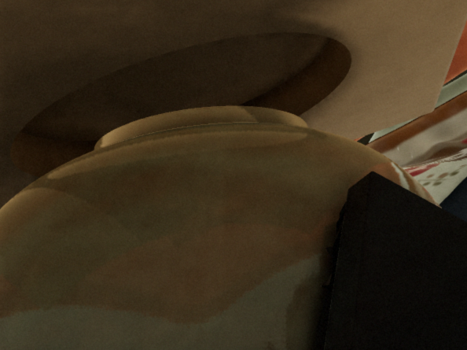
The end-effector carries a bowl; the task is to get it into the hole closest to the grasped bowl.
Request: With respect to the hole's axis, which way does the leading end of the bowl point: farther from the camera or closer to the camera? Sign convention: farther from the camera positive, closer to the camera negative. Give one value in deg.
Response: 1
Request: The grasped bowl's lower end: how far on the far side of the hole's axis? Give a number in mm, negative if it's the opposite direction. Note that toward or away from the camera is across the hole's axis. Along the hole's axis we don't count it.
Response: 0
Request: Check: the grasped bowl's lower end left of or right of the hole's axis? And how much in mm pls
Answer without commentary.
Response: Right, 1 mm
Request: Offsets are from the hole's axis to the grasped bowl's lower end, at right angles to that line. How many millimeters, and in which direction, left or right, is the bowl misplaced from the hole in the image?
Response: 1 mm, right
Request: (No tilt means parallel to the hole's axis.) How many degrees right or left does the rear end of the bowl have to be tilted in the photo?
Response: 11° right.
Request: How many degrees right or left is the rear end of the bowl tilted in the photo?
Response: 11° left.
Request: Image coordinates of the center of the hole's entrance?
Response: (192,113)
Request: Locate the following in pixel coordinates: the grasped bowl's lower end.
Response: (204,140)
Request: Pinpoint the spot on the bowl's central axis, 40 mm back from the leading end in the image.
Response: (221,327)
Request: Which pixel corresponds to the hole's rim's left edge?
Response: (17,167)
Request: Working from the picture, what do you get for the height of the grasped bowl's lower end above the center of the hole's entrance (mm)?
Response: 7 mm
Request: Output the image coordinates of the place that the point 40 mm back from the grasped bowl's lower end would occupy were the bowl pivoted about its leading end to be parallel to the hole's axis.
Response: (258,317)
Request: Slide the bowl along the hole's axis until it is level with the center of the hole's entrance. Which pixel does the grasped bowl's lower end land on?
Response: (195,111)
